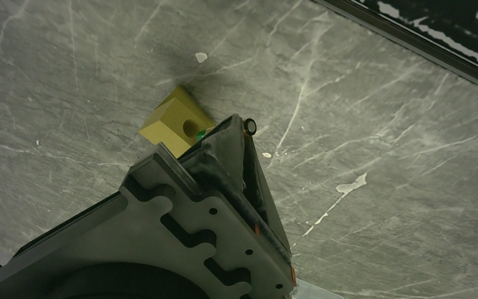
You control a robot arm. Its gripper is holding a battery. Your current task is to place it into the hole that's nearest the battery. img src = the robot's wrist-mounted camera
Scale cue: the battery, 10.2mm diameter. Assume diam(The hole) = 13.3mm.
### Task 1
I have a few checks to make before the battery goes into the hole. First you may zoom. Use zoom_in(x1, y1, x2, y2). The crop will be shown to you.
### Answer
zoom_in(120, 90, 220, 190)
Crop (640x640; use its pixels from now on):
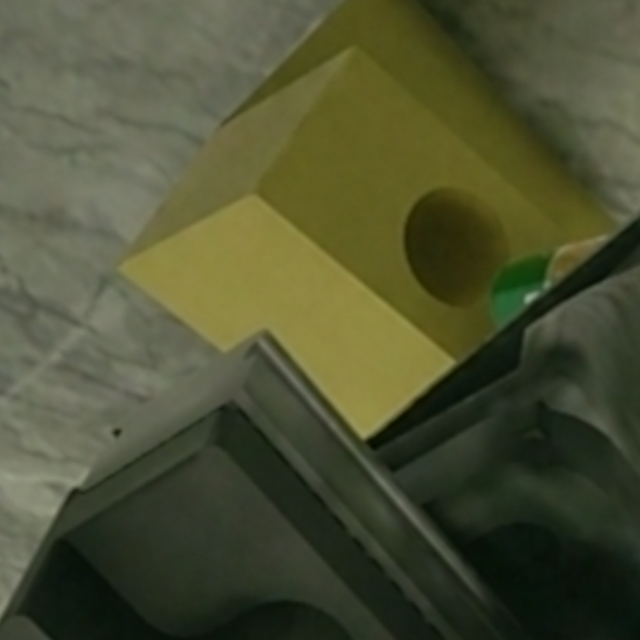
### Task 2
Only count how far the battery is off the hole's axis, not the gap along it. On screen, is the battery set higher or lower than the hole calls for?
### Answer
lower
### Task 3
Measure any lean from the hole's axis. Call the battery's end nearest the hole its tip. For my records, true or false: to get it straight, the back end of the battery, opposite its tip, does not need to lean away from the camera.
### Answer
True
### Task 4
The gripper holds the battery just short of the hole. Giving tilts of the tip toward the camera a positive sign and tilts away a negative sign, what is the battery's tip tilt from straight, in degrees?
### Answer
+7°
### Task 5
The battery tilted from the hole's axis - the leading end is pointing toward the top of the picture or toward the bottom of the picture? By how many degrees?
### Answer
Up, 5 degrees
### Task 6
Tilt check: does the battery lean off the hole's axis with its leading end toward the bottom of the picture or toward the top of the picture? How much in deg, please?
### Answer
Up, 5 degrees
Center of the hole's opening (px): (457, 247)
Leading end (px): (518, 308)
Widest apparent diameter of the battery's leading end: 97 px
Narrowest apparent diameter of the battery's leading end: 72 px
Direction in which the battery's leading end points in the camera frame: [-0.74, 0.12, 0.66]
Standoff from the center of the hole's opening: 8 mm
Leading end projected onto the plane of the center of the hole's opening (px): (479, 322)
